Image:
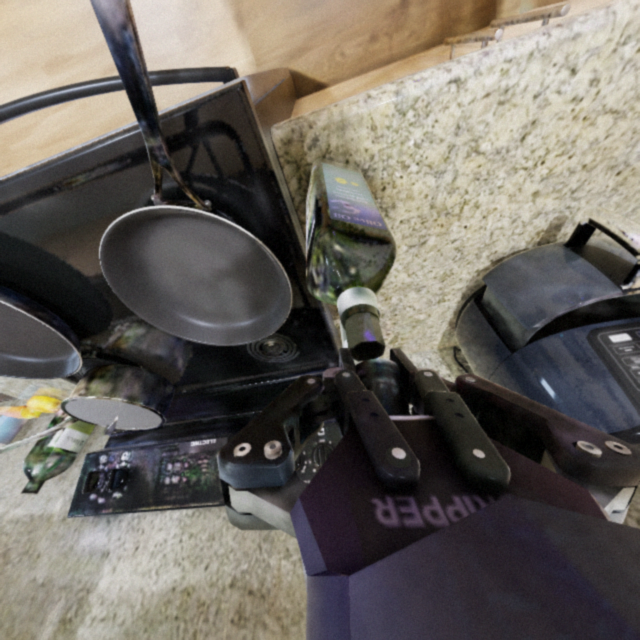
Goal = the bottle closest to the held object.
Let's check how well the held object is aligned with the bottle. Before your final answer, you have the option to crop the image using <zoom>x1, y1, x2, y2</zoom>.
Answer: <zoom>310, 320, 410, 420</zoom>
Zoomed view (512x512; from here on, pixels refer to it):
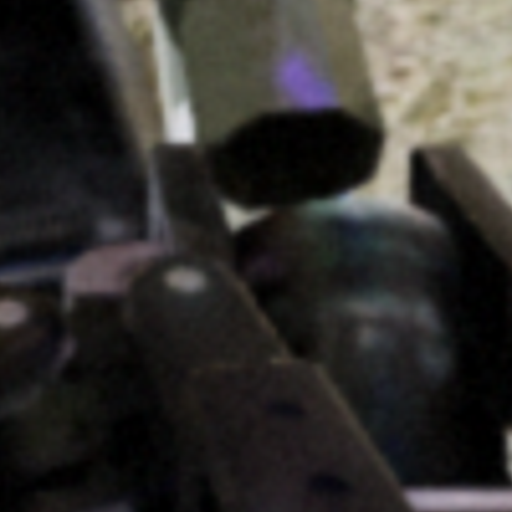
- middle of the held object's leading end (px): [330, 263]
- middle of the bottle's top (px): [291, 163]
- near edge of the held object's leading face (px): [317, 199]
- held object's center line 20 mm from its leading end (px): [358, 416]
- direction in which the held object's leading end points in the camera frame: [0.00, -0.74, 0.67]
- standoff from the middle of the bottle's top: 1.4 cm
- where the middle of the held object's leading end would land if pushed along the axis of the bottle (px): [310, 172]

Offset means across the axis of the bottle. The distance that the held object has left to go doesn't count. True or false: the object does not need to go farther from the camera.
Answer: True

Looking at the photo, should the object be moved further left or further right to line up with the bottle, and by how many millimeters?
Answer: Further left, 2 mm

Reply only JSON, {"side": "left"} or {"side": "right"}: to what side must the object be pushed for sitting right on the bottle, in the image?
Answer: {"side": "left"}
